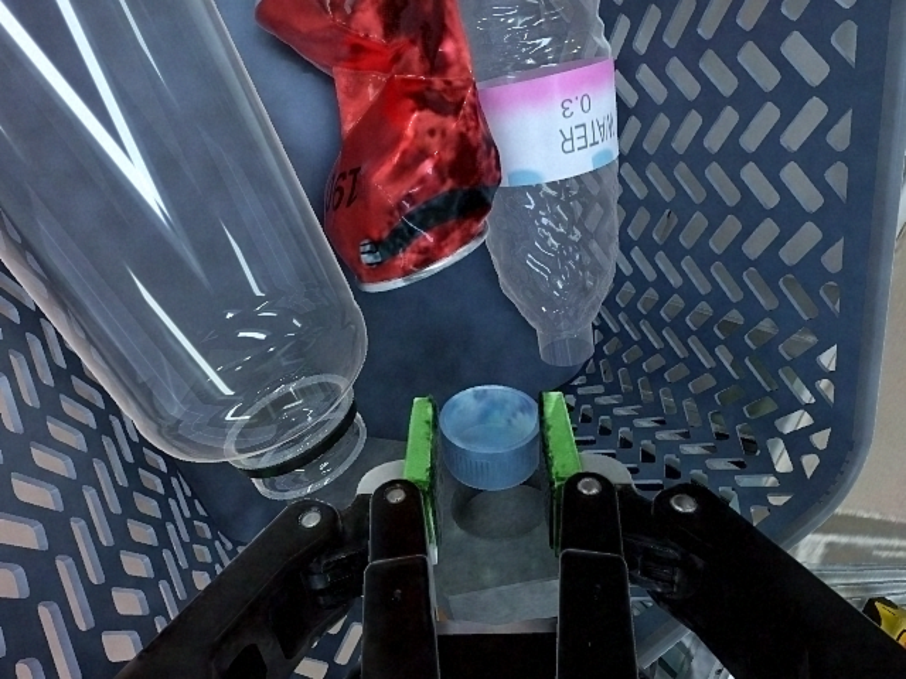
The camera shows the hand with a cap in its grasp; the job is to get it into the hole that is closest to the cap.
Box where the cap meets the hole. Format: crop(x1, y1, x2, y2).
crop(380, 410, 610, 640)
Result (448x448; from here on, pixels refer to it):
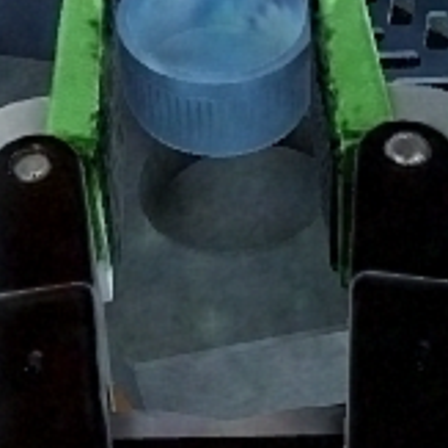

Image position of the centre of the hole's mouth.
(238, 172)

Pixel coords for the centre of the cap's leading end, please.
(218, 89)

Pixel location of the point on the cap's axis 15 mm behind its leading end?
(215, 18)

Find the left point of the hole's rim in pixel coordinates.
(138, 194)

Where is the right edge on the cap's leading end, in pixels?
(308, 78)

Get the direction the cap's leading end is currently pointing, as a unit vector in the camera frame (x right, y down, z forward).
[0.07, 0.84, 0.54]

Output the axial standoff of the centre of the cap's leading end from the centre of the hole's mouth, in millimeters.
19.8 mm

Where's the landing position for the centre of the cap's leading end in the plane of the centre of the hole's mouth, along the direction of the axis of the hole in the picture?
(239, 182)

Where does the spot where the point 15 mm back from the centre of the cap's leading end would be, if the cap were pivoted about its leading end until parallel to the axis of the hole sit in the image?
(201, 12)

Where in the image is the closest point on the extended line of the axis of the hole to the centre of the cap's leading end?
(217, 80)

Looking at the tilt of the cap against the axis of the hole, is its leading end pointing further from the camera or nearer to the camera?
Further

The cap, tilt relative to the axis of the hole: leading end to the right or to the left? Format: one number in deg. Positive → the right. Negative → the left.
-8

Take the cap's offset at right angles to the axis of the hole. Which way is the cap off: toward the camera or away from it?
Toward the camera, 2.4 mm.

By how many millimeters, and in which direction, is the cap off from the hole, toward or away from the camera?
2.4 mm toward the camera
